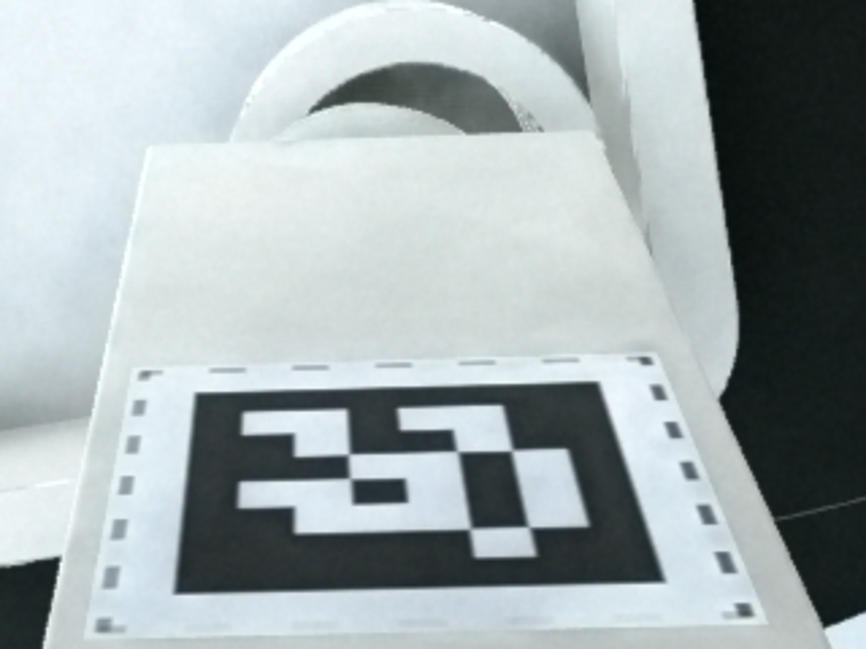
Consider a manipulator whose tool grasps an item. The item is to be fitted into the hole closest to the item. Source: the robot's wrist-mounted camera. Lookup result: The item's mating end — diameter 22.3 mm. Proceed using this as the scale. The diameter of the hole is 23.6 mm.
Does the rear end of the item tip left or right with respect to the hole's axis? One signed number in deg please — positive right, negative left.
1
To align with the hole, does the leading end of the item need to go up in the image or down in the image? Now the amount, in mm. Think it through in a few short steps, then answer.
Leading end at (362, 218), hole at (414, 210)
Gap along the axis ≈ 4.3 mm
Pushed straight in, it lands at (361, 211)
Its miss has a component of 1.8 px down in the image
Scale that way ≈ 11.97 px/mm
Offset = 1.8 / 11.97 = 0.2 mm
So: up, 0.2 mm
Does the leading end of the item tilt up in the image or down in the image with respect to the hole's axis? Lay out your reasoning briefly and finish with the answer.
Leading end at (362, 218)
50 mm back along its center line: (390, 504)
If it were straight, that would be at (382, 329)
The difference has a component of 179.2 px down in the image
At about 16.94 px/mm, that's 179.2 / 16.94 = 10.6 mm
Its rear end leans asin(10.6 / 50) = 12° that way, so its leading end points up in the image
So: up
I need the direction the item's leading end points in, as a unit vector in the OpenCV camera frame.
[0.03, -0.32, 0.95]
